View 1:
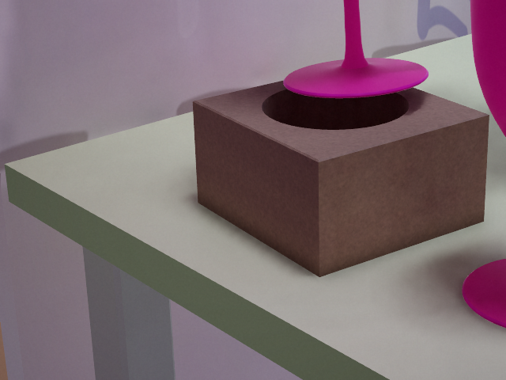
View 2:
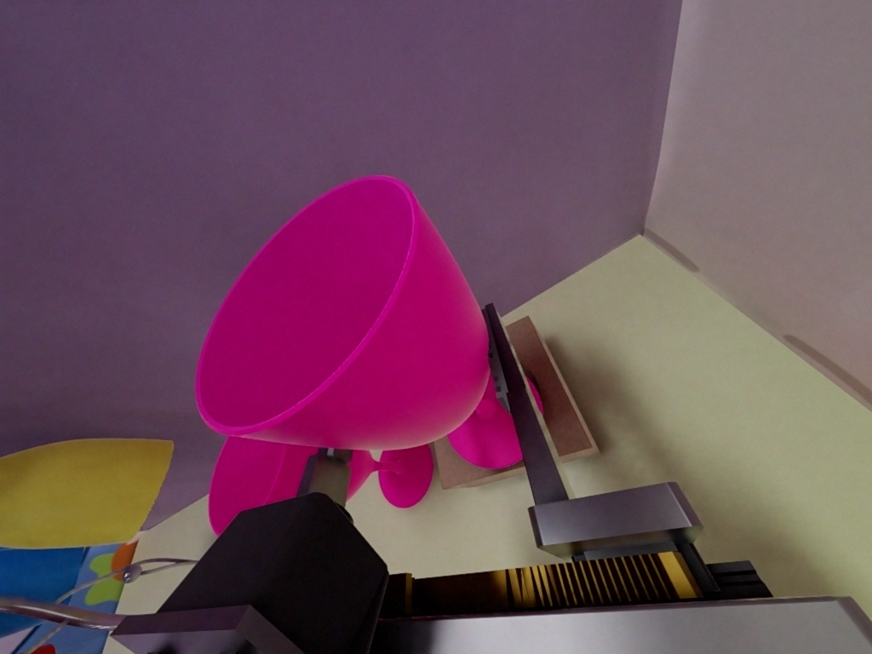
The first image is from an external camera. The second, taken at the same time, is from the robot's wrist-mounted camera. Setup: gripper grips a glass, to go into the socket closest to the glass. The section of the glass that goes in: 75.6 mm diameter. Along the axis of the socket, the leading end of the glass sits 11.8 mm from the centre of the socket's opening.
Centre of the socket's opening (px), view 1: (335, 105)
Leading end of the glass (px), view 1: (355, 79)
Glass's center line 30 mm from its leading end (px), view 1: (352, 22)
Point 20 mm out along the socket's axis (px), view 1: (335, 68)
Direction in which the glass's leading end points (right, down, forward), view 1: [0.08, 0.94, 0.33]
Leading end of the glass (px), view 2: (489, 411)
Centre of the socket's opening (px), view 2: (490, 398)
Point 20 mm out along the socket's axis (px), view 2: (480, 392)
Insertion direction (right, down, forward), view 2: [0.53, 0.41, 0.74]
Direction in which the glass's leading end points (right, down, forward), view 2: [0.47, 0.45, 0.76]
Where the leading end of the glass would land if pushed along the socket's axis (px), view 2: (495, 414)
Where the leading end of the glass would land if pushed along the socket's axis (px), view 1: (355, 100)
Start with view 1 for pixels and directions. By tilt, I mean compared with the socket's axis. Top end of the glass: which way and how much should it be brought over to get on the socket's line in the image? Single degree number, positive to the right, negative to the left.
3°
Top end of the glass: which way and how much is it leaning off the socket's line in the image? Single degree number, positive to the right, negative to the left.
-3°
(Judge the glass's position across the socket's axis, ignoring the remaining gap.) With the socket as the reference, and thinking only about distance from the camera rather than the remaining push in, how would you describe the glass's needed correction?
Closer to the camera
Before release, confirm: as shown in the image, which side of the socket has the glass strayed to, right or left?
Right
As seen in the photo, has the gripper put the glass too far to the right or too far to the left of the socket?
It has put it too far to the right.
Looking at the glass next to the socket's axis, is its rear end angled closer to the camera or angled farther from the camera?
Farther
